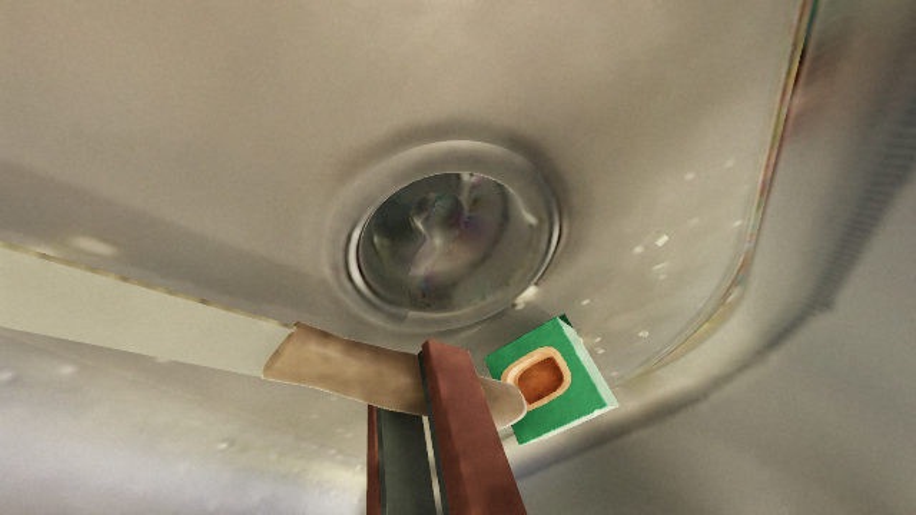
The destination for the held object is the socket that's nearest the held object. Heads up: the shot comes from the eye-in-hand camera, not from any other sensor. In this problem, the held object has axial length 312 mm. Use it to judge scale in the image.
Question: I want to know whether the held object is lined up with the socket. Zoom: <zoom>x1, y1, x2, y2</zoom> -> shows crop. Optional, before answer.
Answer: <zoom>350, 265, 600, 515</zoom>
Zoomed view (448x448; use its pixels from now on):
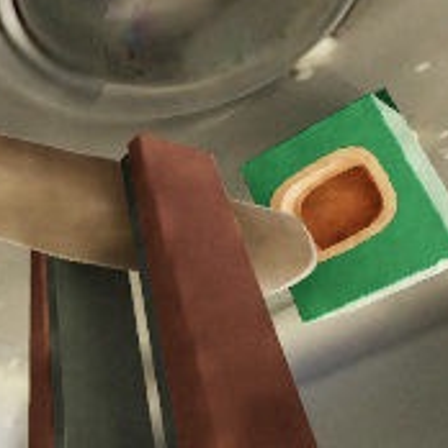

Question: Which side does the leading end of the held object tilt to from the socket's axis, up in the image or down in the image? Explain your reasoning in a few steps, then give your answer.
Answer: Leading end at (290, 261)
50 mm back along its center line: (144, 223)
If it were straight, that would be at (190, 266)
The difference has a component of 38.4 px up in the image
At about 5.33 px/mm, that's 38.4 / 5.33 = 7.2 mm
Its tail end leans asin(7.2 / 50) = 8° that way, so its leading end points down in the image
=> Down

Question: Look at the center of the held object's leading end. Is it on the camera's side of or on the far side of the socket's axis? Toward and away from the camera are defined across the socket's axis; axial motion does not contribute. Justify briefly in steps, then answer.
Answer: Leading end at (290, 261), socket at (330, 204)
Gap along the axis ≈ 7.9 mm
Pushed straight in, it lands at (302, 261)
Its miss has a component of 29.5 px away from the camera
Scale that way ≈ 3.52 px/mm
Offset = 29.5 / 3.52 = 8.4 mm
=> Far side

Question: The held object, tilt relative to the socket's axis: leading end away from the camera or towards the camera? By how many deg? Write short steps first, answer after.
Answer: Leading end at (290, 261)
50 mm back along its center line: (144, 223)
If it were straight, that would be at (190, 266)
The difference has a component of 55.7 px away from the camera
At about 4.08 px/mm, that's 55.7 / 4.08 = 13.7 mm
Its tail end leans asin(13.7 / 50) = 16° that way, so its leading end points towards the camera
=> Towards, 16°
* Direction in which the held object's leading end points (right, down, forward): [0.72, 0.42, 0.55]
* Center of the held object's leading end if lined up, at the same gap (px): (320, 202)
